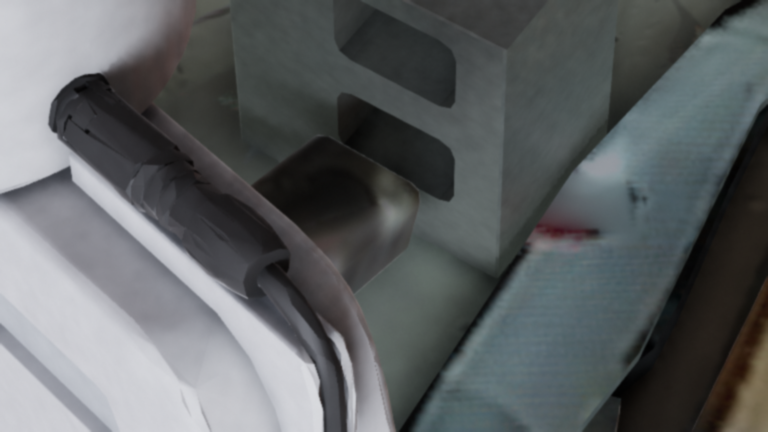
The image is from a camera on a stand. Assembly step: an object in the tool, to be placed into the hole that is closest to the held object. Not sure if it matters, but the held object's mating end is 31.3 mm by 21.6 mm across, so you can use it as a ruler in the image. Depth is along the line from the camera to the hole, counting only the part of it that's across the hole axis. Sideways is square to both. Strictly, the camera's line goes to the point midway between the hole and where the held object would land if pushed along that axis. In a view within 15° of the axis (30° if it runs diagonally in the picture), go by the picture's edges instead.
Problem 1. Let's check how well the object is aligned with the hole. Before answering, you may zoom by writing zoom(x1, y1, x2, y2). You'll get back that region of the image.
zoom(230, 30, 490, 290)
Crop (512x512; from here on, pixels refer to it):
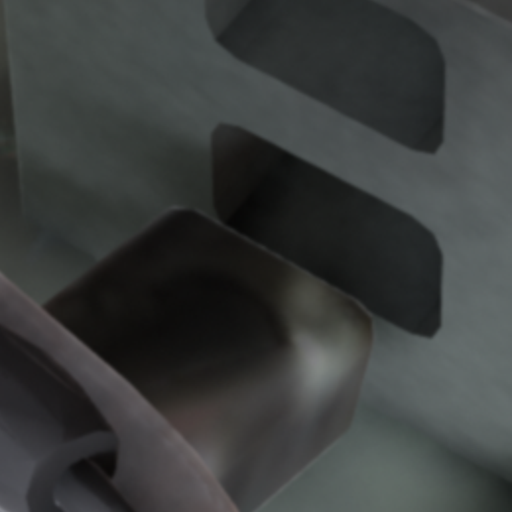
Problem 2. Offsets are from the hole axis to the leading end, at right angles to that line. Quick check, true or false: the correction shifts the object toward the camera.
True
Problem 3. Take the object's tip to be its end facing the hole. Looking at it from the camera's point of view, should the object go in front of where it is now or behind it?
front
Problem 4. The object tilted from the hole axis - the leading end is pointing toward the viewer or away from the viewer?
away
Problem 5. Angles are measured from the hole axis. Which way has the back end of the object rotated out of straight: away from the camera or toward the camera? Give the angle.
Toward the camera, 16°
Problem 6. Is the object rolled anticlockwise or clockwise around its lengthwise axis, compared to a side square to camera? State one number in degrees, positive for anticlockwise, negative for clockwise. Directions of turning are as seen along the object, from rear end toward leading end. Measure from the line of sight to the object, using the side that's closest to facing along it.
+26
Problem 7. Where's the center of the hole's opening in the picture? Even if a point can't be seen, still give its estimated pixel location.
(325, 230)
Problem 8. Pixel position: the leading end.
(264, 314)
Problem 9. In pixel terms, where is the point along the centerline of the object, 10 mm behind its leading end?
(217, 355)
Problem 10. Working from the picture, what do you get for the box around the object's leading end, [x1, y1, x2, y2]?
[145, 187, 387, 440]
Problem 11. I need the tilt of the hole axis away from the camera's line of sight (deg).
60°
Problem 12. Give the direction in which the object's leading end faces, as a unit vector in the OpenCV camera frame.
[0.53, -0.48, 0.70]
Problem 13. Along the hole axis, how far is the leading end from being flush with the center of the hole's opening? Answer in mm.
12.9 mm
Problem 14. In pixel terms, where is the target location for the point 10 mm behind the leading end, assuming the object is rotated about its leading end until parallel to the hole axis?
(215, 372)
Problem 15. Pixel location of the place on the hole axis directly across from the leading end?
(263, 303)
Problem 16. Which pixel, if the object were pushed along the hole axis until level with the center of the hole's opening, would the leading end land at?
(326, 241)
